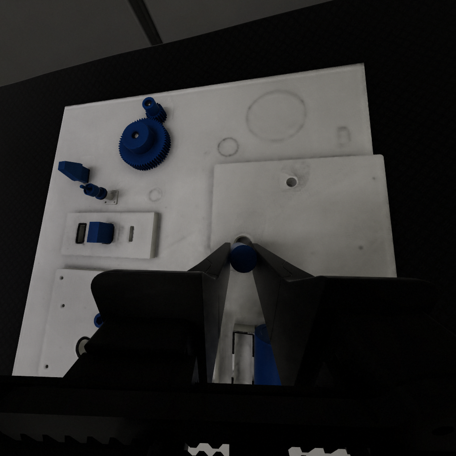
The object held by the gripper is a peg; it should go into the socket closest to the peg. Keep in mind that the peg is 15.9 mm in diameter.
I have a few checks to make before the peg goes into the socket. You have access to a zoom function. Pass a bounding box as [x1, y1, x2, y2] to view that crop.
[180, 200, 280, 300]
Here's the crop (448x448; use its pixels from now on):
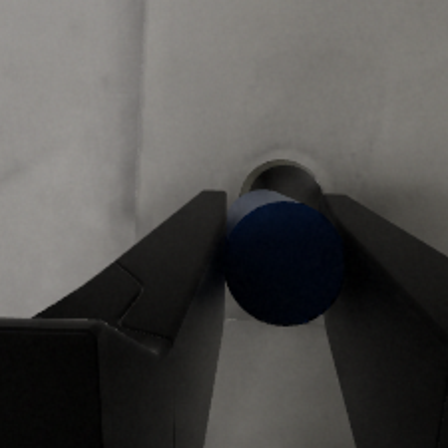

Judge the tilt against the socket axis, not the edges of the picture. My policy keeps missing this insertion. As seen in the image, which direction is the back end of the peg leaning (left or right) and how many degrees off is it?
Right, 8 degrees

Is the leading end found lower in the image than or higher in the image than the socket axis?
Lower

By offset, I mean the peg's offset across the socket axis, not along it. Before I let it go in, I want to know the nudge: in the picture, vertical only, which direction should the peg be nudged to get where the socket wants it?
Up

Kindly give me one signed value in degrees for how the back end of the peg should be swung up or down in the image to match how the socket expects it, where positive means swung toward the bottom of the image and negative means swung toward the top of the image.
-4°

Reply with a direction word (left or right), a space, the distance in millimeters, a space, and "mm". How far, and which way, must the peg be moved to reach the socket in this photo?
right 3.6 mm

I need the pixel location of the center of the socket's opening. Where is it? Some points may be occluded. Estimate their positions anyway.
(281, 201)

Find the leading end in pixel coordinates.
(262, 229)

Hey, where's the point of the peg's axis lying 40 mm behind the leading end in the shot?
(279, 254)

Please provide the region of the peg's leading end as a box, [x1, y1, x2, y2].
[222, 189, 302, 269]

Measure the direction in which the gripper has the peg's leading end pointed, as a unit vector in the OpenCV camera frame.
[0.01, 0.06, 1.00]

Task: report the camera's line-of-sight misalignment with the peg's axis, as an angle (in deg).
6°

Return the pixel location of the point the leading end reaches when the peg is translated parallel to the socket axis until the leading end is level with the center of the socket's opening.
(263, 229)
